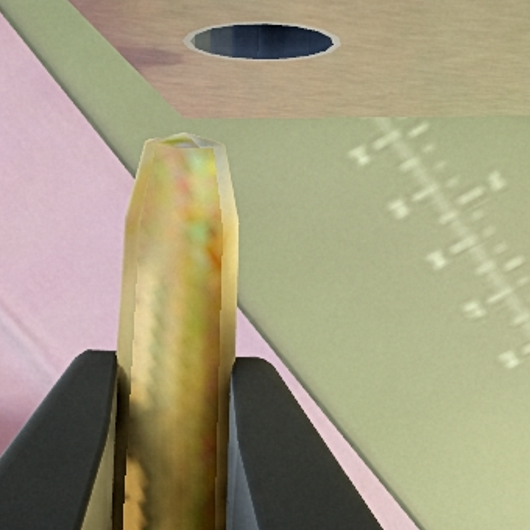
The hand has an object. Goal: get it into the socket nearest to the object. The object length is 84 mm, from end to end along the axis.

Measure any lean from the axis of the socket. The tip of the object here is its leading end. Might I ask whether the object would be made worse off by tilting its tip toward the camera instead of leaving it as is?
Yes
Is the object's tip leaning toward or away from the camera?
It's leaning toward the camera.
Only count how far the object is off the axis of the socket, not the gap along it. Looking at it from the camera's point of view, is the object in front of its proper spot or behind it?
behind
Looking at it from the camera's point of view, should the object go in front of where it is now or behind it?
front
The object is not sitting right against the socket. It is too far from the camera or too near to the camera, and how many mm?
Too far from the camera, by 4.7 mm.
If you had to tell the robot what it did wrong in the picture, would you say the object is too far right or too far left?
I'd say it's too far left.
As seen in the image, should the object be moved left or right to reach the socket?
Right
